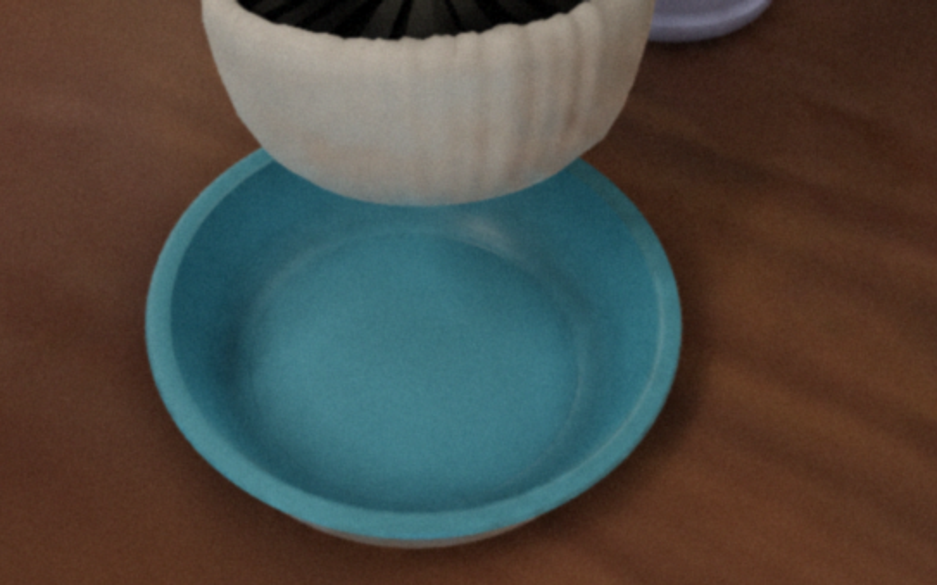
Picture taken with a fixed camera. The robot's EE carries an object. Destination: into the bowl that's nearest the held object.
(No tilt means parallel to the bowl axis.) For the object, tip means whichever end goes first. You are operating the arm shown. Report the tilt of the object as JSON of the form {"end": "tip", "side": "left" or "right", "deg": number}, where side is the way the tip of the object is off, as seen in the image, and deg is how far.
{"end": "tip", "side": "right", "deg": 5}
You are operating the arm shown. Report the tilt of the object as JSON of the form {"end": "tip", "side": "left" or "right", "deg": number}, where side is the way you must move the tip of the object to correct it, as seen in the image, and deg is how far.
{"end": "tip", "side": "left", "deg": 5}
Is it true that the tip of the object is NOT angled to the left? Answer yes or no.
yes
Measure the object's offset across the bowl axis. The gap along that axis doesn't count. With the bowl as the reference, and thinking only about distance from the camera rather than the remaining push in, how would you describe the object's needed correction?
Closer to the camera
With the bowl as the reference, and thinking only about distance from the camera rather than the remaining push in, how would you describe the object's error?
Further from the camera than the target
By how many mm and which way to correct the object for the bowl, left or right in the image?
2.1 mm left
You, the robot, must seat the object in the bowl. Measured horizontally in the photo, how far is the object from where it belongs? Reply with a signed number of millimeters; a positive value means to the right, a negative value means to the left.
+2.1 mm
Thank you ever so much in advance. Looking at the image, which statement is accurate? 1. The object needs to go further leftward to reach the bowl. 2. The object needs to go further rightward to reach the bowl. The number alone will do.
1
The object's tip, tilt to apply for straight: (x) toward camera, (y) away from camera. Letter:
y
